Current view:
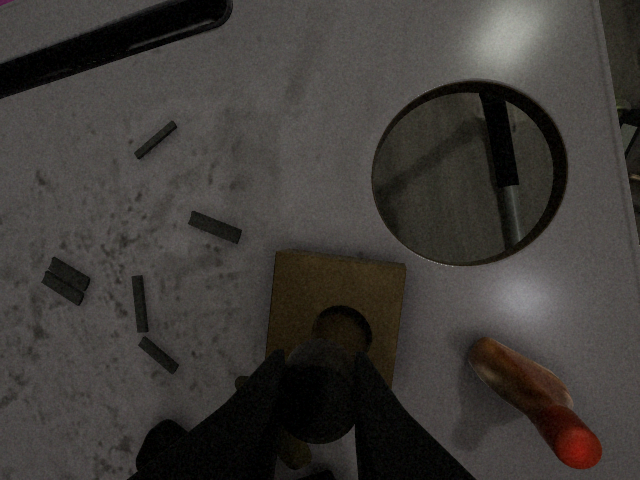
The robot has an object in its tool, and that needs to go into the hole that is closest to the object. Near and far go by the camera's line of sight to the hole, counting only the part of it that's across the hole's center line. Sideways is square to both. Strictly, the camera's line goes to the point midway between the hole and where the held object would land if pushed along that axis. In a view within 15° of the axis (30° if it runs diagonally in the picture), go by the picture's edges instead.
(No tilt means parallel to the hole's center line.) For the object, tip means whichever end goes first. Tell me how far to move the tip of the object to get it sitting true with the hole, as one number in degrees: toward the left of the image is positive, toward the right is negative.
-9°
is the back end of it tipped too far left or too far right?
right
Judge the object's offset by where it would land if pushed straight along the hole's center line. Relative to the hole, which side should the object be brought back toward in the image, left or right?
Right
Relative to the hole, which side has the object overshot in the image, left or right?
Left
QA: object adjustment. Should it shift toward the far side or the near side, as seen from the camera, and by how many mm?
Near side, 3.3 mm
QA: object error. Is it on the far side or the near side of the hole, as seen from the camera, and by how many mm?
Far side, 3.3 mm
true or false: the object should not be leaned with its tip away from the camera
true
